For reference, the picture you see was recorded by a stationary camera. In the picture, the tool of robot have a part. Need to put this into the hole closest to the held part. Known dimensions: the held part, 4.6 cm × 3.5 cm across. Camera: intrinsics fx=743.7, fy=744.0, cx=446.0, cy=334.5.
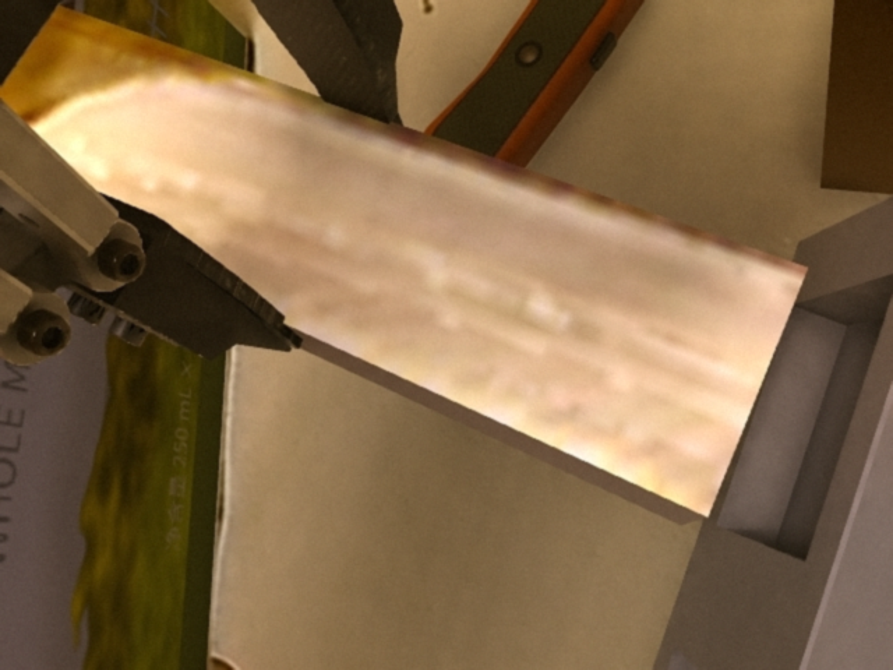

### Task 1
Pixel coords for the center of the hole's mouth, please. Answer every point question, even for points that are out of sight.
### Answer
[797, 413]

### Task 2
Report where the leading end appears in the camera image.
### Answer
[738, 407]

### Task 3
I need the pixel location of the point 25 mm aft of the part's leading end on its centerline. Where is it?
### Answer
[612, 356]

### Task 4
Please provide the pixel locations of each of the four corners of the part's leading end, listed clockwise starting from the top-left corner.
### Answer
[808, 267], [707, 517], [680, 525], [761, 326]

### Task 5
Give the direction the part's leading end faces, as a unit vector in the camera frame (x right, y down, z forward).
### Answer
[0.88, 0.38, -0.27]

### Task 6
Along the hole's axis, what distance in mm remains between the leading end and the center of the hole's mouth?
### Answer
9.4 mm

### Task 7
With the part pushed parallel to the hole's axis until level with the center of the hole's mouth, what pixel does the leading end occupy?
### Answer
[786, 426]

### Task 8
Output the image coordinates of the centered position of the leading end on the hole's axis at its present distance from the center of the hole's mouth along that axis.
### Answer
[748, 395]

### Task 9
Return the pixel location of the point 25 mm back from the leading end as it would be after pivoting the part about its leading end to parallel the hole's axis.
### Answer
[613, 359]

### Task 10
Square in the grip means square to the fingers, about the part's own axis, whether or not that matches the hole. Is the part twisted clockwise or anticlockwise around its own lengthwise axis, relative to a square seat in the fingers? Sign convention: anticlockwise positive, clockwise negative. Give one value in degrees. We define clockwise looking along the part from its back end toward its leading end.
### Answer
-1.2

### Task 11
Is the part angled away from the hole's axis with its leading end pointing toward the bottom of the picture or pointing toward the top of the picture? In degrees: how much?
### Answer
1.4 degrees down

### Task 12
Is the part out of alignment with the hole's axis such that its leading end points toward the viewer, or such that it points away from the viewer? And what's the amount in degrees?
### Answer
13.9 degrees toward

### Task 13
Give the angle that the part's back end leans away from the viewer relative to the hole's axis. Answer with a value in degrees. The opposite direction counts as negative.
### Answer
13.9

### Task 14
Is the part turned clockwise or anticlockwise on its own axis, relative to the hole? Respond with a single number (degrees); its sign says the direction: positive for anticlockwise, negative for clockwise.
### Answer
5.6

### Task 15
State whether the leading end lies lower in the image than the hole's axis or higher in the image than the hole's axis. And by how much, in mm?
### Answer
2.9 mm lower

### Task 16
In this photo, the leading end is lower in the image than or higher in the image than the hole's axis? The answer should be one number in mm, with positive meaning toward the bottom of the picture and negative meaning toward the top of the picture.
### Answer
2.9

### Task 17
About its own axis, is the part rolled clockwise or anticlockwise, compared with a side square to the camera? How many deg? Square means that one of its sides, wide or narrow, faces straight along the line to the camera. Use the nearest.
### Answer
14.3 degrees anticlockwise
